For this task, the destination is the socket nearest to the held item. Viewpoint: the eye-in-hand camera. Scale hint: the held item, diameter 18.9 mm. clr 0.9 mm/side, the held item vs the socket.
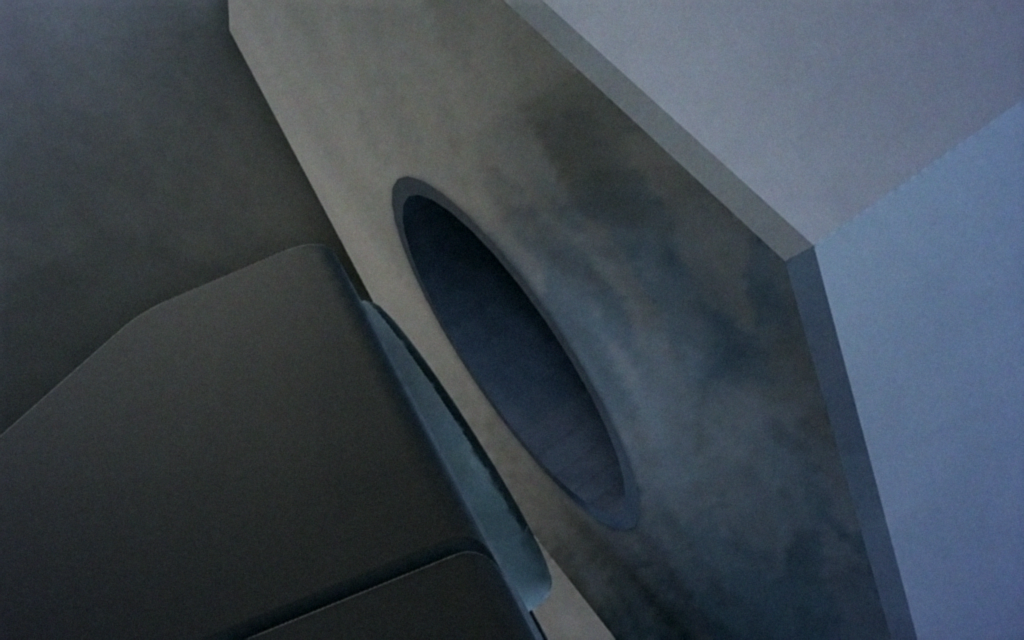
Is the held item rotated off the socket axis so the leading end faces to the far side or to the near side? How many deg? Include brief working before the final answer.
If it were straight, the held item would be seen about 81° from end-on
It's seen about 85° from end-on
Its back end leans 85 - 81 = 4° to the far side, so its leading end points to the near side
So: Near side, 4 deg

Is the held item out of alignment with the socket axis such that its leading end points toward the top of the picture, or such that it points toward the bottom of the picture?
Down

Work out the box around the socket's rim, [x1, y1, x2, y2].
[403, 196, 624, 511]

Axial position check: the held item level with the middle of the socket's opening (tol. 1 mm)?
No

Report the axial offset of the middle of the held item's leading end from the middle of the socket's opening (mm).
4.8 mm

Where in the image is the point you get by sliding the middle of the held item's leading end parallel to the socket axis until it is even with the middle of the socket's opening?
(532, 394)
